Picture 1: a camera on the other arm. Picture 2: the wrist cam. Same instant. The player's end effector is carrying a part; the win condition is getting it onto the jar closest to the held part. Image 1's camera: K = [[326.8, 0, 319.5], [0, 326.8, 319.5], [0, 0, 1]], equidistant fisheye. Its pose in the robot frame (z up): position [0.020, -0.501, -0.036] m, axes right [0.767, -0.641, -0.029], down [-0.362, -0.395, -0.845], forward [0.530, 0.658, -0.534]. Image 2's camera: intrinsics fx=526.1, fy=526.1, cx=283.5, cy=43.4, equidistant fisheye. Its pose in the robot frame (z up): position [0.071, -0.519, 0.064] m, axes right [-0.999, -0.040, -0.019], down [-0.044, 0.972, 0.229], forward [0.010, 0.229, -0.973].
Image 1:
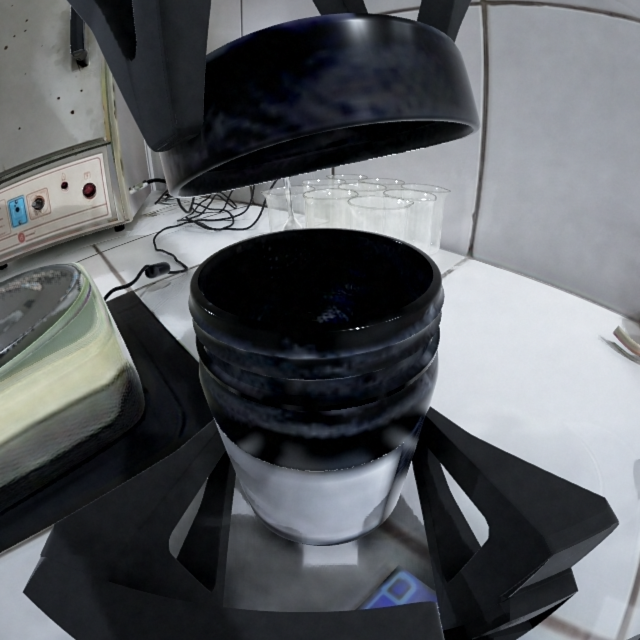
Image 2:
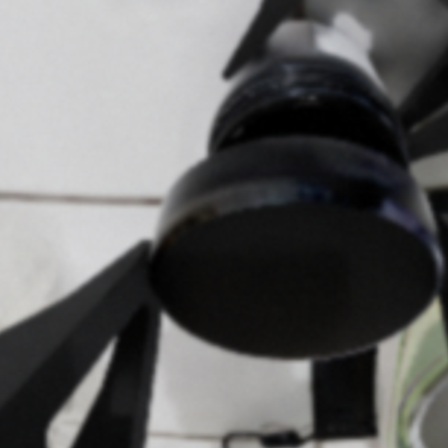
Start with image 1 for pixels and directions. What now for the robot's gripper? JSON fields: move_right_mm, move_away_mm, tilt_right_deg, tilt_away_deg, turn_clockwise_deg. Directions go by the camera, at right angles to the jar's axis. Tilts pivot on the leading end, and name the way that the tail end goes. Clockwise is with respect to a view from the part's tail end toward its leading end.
{"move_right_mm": -3.0, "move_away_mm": -2.0, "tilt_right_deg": 11, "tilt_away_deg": -10, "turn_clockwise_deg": 0}
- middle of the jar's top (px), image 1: (314, 261)
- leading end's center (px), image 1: (324, 158)
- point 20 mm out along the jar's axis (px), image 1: (310, 173)
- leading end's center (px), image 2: (295, 240)
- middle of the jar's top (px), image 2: (308, 194)
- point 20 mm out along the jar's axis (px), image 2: (310, 234)
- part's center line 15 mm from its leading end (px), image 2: (297, 291)
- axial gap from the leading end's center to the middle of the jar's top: 23 mm
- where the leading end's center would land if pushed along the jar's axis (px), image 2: (295, 193)
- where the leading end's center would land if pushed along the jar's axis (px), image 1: (327, 257)
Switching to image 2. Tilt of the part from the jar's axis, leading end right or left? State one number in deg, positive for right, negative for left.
-1
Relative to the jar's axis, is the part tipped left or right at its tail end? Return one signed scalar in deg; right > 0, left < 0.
1
